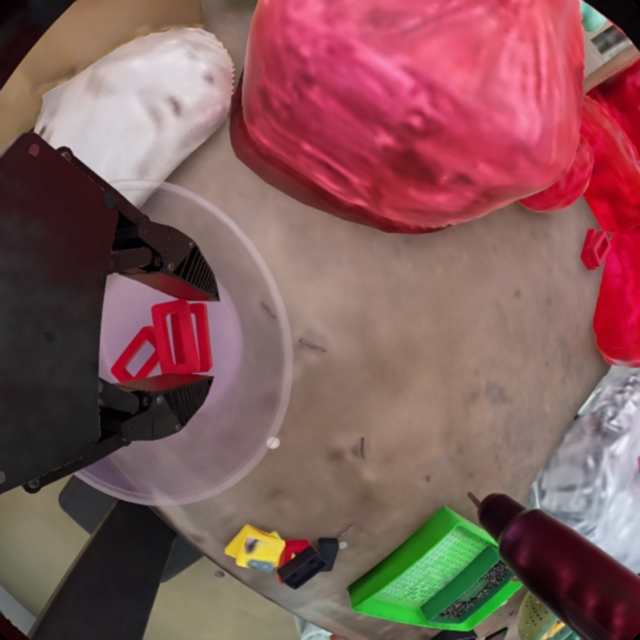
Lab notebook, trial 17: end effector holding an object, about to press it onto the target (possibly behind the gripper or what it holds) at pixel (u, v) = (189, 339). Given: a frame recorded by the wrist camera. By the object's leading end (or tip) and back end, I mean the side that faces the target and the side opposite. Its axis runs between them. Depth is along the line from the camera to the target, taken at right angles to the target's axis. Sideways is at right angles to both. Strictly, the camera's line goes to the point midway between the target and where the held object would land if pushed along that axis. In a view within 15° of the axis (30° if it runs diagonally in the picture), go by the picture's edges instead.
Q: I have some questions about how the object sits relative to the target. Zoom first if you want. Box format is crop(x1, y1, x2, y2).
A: crop(130, 290, 260, 420)
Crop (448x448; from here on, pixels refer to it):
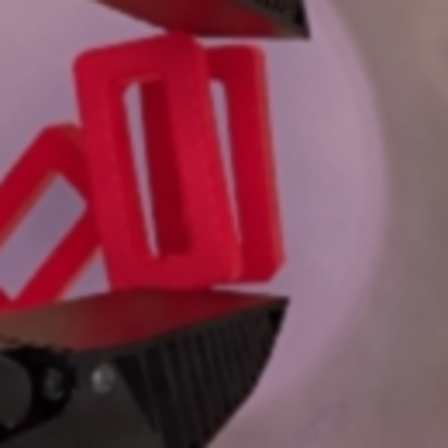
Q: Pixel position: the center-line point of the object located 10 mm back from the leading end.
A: (148, 166)
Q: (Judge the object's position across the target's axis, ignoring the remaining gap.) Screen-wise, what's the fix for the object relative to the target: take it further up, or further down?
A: Take it further down on the screen.
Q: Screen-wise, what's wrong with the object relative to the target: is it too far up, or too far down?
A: It's too far up on the screen.
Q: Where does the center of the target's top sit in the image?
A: (203, 169)
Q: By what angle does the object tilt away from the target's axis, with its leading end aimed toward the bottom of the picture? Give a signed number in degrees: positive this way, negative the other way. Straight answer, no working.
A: 7
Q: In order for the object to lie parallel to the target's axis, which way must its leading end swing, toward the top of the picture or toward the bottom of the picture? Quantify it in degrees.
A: 7° up
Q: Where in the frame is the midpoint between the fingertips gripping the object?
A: (241, 164)
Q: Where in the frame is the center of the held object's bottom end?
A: (164, 167)
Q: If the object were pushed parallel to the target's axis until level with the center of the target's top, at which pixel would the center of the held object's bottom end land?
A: (170, 165)
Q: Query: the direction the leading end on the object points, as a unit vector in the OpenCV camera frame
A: [-0.17, 0.08, 0.98]
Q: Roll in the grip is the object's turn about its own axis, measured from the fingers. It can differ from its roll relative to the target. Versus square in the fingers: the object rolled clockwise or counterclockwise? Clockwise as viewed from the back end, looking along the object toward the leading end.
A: counterclockwise
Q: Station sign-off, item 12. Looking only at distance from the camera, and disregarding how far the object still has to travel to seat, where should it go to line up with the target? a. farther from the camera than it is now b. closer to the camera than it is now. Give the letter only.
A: b
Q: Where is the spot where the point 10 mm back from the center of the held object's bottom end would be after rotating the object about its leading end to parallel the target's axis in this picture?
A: (147, 174)
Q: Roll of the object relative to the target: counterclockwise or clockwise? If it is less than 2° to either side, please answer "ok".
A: counterclockwise
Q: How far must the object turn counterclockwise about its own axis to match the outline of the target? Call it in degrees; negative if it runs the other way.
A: -7
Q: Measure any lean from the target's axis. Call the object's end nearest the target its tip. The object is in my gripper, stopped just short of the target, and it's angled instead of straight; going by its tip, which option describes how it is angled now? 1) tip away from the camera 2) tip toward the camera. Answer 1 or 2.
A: 1
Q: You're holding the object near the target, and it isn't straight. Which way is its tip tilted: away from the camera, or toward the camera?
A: away
